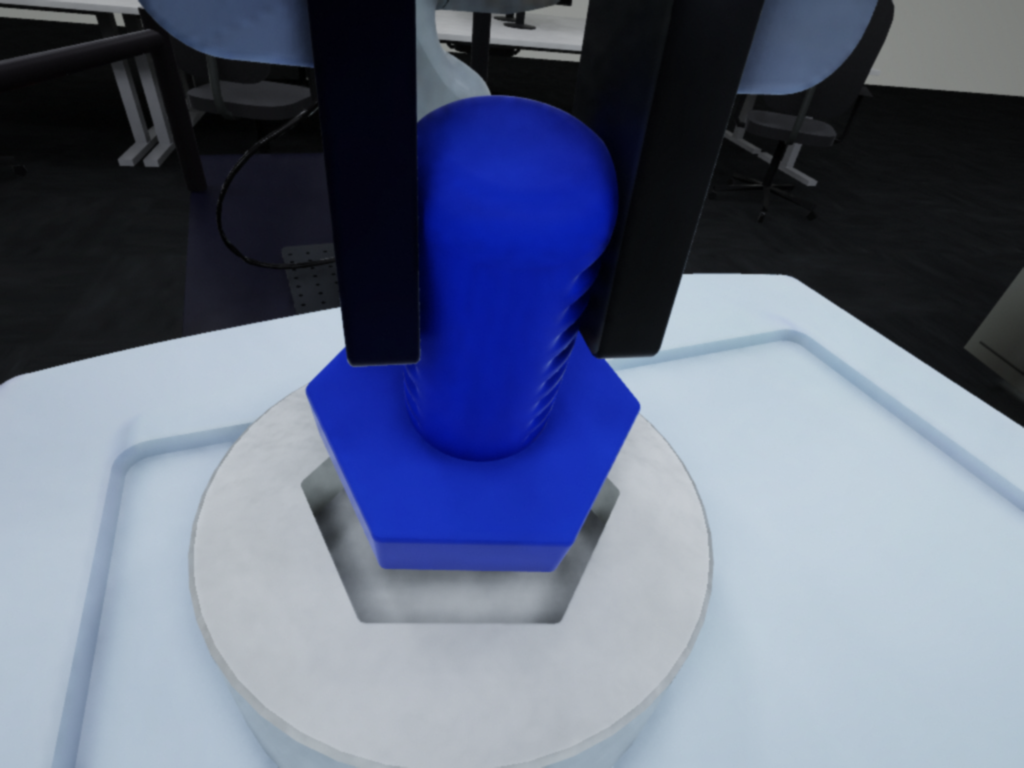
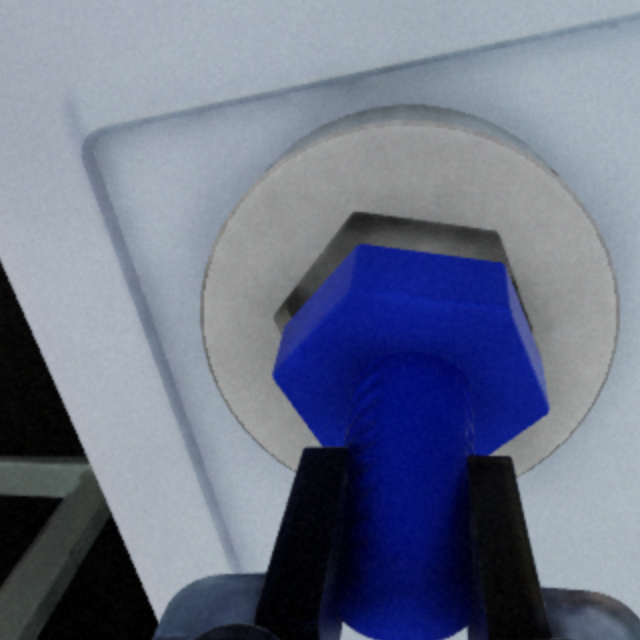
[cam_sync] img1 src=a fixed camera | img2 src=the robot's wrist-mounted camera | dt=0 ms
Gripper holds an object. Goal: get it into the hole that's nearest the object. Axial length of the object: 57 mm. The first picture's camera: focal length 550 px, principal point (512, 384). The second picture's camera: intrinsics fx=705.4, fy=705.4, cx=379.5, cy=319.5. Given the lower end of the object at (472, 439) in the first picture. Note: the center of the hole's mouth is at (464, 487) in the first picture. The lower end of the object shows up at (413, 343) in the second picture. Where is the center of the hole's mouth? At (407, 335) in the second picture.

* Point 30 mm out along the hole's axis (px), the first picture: (473, 353)
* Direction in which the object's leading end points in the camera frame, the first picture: [-0.12, 0.56, 0.82]
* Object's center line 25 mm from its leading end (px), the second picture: (409, 441)
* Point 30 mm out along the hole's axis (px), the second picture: (405, 407)
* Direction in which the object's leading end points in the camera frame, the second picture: [0.07, -0.65, 0.76]
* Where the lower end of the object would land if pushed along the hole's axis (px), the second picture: (413, 324)
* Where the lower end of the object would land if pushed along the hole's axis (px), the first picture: (470, 475)
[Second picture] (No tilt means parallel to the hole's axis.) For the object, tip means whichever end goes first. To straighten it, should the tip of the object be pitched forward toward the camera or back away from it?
The tip should be pitched back away from the camera.
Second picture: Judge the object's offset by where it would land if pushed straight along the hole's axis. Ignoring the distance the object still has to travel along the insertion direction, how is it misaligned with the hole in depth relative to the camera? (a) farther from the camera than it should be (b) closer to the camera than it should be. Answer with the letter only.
b
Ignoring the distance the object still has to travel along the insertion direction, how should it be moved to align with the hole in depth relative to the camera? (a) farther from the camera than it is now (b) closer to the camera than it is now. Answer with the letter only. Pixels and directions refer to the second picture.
a
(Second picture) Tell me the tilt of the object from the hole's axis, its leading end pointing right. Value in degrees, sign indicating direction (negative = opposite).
+1.5
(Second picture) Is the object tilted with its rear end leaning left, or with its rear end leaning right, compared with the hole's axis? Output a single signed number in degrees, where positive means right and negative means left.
-1.5
